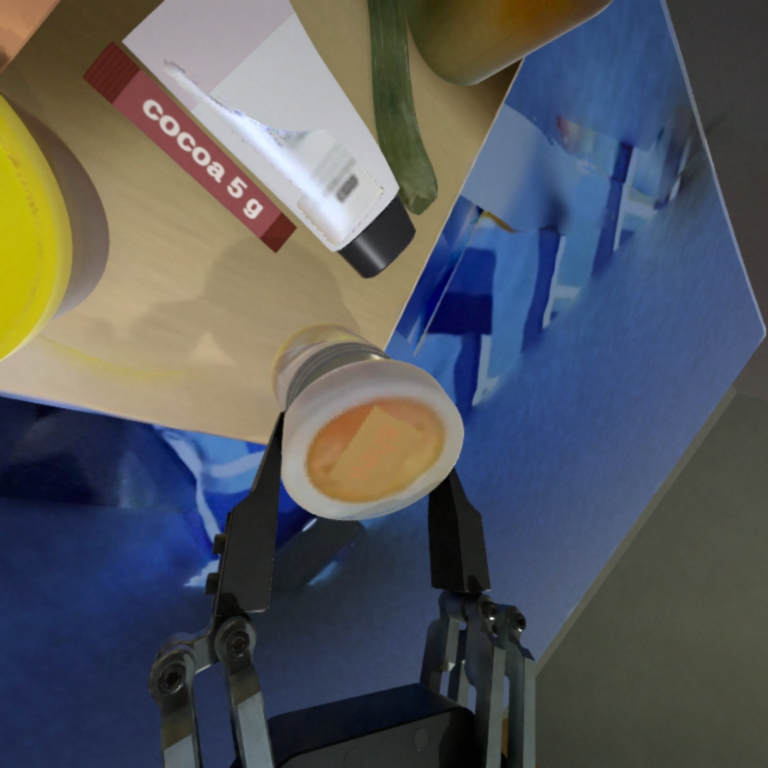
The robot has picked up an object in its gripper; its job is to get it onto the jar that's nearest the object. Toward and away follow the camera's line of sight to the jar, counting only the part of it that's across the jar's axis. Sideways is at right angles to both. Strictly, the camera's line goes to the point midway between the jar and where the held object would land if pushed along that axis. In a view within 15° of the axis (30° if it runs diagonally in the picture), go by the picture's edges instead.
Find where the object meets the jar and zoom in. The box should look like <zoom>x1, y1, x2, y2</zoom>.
<zoom>210, 250, 500, 540</zoom>
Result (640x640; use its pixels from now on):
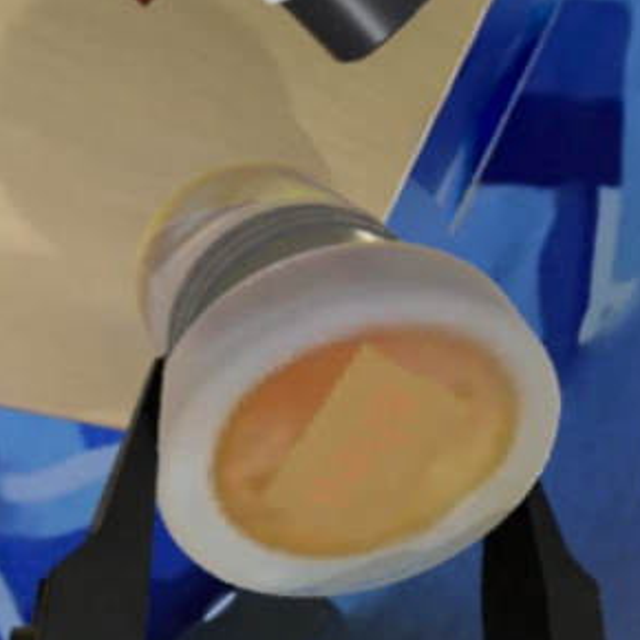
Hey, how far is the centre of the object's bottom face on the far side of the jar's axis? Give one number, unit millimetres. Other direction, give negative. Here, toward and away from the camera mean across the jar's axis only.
-7.1
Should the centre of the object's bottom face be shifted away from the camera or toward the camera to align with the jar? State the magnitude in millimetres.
Away, 7.1 mm
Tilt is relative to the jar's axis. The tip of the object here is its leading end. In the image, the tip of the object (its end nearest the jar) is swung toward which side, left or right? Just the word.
right
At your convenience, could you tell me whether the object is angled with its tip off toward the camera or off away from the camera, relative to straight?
Toward
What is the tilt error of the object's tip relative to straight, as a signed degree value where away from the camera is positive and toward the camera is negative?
-3°
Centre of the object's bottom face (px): (350, 404)
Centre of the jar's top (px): (320, 354)
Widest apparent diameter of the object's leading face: 382 px
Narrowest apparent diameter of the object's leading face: 278 px
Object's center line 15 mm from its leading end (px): (371, 464)
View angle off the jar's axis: 34°
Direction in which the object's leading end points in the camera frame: [-0.27, -0.54, 0.80]
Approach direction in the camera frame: [-0.43, -0.37, 0.82]
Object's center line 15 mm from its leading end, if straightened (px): (386, 449)
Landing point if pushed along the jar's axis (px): (296, 338)
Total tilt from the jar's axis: 14°
